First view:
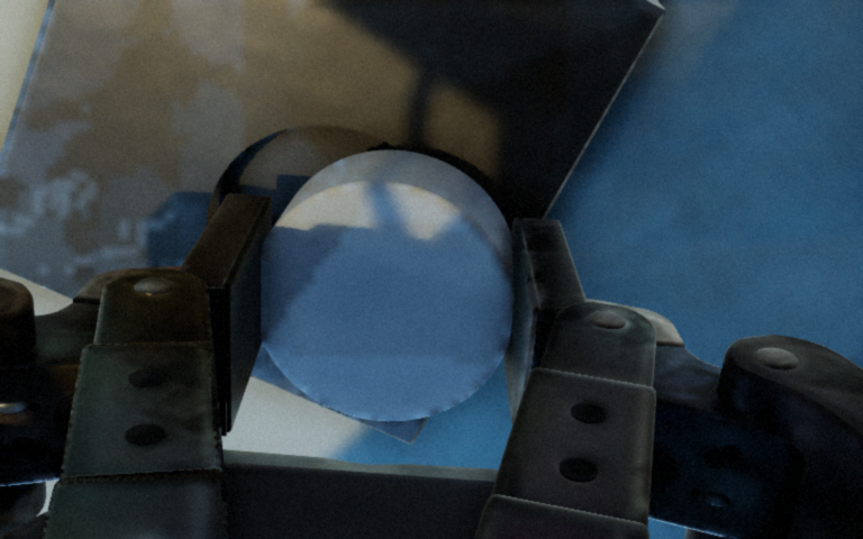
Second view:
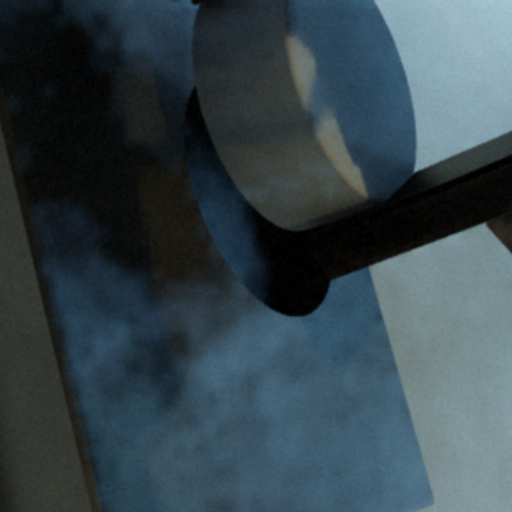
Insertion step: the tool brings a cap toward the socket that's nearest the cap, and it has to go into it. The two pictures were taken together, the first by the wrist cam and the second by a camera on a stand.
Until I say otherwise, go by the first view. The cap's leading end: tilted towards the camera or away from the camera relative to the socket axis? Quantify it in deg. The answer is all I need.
Away, 1 degree
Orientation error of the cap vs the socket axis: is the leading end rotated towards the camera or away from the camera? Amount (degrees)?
Away, 1 degree
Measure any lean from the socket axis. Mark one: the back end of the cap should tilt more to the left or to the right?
right
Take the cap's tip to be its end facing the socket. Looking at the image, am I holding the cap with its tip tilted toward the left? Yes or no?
No
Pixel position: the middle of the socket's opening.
(326, 241)
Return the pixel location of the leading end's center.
(394, 267)
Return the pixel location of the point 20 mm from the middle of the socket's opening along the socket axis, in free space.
(309, 295)
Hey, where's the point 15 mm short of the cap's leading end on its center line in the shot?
(381, 306)
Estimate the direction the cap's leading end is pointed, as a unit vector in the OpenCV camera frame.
[0.10, -0.39, 0.91]
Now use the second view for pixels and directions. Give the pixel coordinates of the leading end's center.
(268, 106)
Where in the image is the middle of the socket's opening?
(263, 192)
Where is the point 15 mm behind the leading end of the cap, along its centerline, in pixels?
(353, 76)
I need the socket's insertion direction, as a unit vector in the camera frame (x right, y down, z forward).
[-0.83, 0.31, 0.47]
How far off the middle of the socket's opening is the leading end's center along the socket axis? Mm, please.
6.8 mm
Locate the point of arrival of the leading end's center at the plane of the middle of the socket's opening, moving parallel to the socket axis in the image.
(232, 122)
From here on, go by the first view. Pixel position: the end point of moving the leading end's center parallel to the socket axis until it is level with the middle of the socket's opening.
(397, 250)
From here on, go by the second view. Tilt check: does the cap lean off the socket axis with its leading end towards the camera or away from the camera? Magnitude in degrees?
Away, 1 degree
